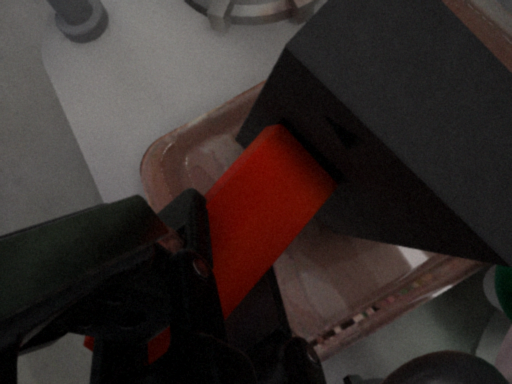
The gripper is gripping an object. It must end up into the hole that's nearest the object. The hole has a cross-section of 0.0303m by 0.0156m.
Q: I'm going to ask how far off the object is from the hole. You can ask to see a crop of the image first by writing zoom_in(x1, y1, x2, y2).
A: zoom_in(140, 60, 390, 310)
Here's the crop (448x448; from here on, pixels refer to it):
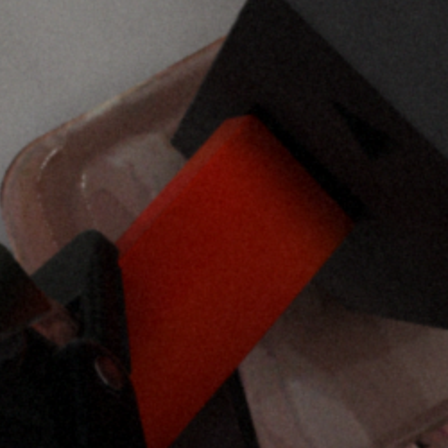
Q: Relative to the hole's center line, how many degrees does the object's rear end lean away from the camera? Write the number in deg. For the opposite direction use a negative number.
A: 0
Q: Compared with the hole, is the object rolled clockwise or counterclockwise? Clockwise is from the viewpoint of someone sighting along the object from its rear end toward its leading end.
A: Clockwise
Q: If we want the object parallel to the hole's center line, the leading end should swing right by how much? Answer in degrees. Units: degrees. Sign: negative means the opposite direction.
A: +1
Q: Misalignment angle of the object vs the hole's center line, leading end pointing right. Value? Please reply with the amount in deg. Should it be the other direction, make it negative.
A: -1
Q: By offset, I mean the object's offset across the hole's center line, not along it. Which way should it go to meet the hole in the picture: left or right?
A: Right
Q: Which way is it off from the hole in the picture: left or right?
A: Left
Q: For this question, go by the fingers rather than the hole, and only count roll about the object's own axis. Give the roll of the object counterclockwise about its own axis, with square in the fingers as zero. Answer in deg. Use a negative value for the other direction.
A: +9
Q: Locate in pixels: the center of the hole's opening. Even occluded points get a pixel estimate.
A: (306, 166)
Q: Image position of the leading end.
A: (291, 169)
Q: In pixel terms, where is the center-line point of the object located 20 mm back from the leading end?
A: (222, 249)
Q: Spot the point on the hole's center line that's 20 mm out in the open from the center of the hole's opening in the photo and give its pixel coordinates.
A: (235, 244)
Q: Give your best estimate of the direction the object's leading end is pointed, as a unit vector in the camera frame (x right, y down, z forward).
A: [0.65, -0.74, 0.13]
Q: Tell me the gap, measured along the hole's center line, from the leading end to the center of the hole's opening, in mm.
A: 2.3
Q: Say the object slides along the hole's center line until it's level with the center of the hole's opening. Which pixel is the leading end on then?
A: (299, 160)
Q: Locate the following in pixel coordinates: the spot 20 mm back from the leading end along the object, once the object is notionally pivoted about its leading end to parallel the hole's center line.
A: (220, 248)
